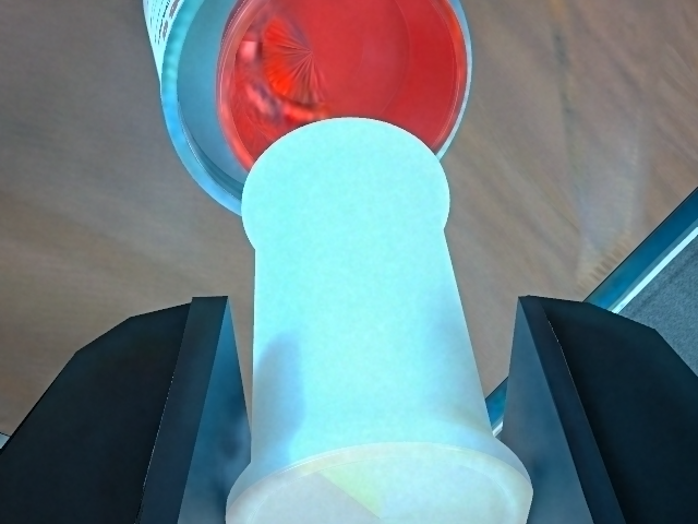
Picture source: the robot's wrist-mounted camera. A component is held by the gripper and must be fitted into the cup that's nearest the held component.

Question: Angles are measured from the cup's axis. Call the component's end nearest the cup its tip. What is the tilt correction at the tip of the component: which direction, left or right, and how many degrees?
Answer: Left, 12°
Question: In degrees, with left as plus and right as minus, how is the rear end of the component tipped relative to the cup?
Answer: +12°
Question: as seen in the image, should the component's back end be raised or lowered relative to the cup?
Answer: it should be raised.
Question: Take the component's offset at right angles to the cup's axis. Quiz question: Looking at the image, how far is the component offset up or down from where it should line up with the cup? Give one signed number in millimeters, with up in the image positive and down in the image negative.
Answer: -4.0 mm
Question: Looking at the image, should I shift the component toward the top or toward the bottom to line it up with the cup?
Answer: Shift it toward the top of the image.
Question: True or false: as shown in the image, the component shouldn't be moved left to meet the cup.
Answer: True
